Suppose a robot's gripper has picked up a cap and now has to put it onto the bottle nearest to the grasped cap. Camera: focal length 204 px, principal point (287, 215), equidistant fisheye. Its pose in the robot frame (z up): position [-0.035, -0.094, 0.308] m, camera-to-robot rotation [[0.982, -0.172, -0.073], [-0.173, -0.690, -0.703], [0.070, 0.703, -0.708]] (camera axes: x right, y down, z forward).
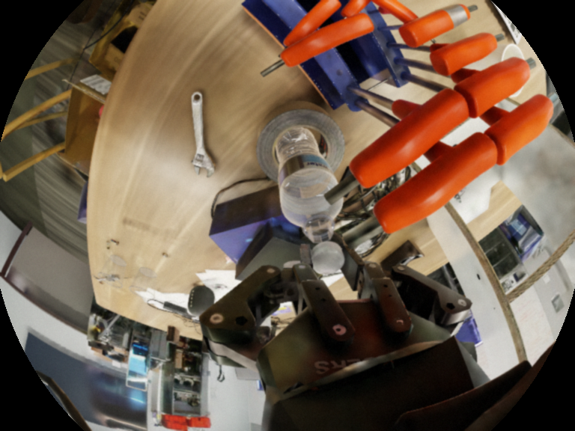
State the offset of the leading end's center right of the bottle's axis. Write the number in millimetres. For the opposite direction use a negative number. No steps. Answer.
0.6
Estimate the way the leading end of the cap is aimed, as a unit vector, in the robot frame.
[0.03, -0.27, -0.96]
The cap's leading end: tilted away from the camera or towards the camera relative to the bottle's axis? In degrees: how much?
16° away
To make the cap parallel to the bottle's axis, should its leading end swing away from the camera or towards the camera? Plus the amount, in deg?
16° towards
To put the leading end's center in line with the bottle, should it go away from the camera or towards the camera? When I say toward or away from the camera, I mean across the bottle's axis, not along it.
Towards
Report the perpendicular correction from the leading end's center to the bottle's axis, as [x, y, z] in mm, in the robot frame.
[-0.9, 2.8, 0.0]
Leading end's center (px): (326, 254)
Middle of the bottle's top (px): (321, 235)
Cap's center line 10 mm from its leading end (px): (327, 262)
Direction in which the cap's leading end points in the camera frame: [0.00, -0.49, 0.87]
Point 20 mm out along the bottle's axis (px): (325, 255)
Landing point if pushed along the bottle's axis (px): (322, 237)
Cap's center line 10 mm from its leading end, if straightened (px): (328, 264)
